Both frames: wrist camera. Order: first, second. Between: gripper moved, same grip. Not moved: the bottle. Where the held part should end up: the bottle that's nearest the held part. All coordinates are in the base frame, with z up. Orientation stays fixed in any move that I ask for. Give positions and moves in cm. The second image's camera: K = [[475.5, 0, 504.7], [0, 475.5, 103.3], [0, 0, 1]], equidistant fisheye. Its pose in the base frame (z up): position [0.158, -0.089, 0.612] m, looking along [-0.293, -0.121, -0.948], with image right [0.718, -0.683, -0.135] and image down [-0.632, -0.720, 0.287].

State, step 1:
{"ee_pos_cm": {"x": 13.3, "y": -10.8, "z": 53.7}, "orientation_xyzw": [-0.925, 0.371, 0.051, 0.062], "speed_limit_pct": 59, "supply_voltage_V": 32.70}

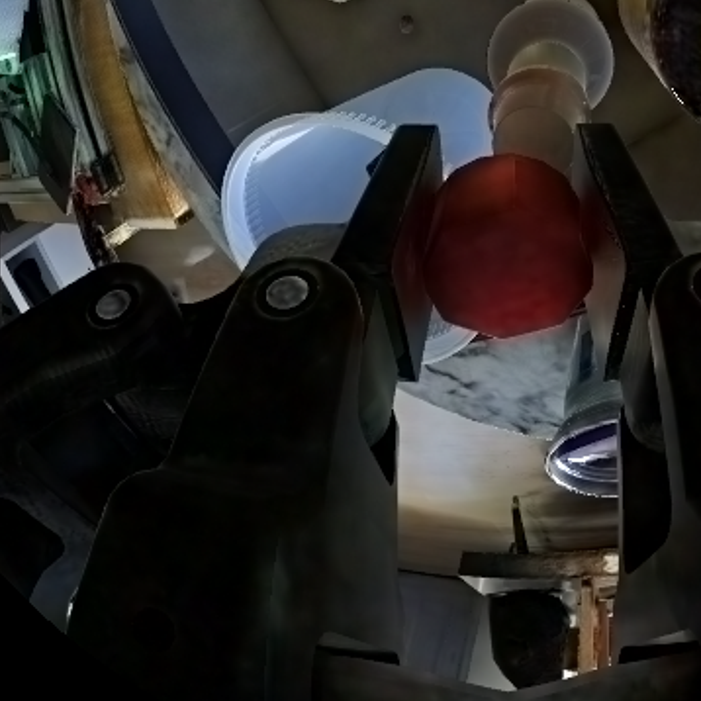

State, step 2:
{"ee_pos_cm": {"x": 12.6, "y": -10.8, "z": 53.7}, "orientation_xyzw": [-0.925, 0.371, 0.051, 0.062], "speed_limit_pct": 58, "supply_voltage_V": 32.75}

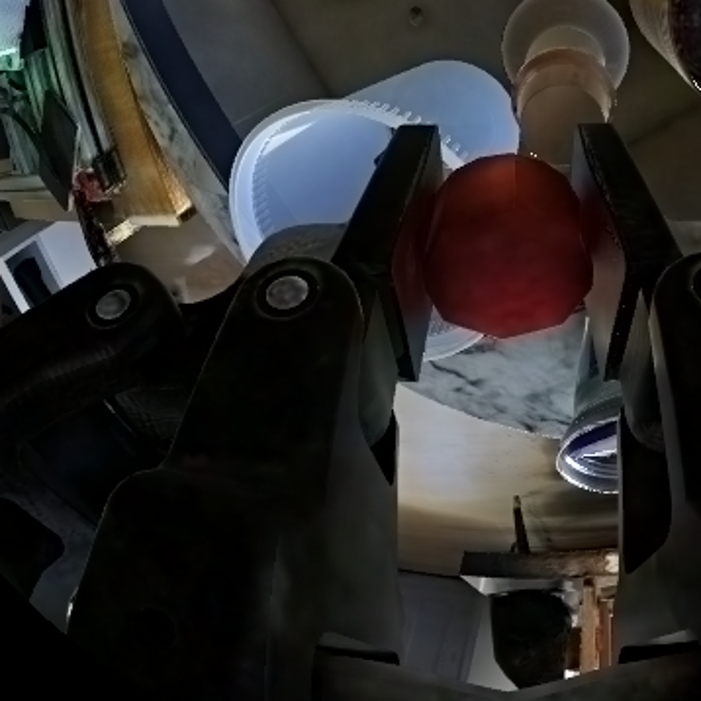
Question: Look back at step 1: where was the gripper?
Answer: {"x": 13.3, "y": -10.8, "z": 53.7}
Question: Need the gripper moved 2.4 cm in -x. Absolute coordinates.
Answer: {"x": 10.2, "y": -10.8, "z": 53.7}
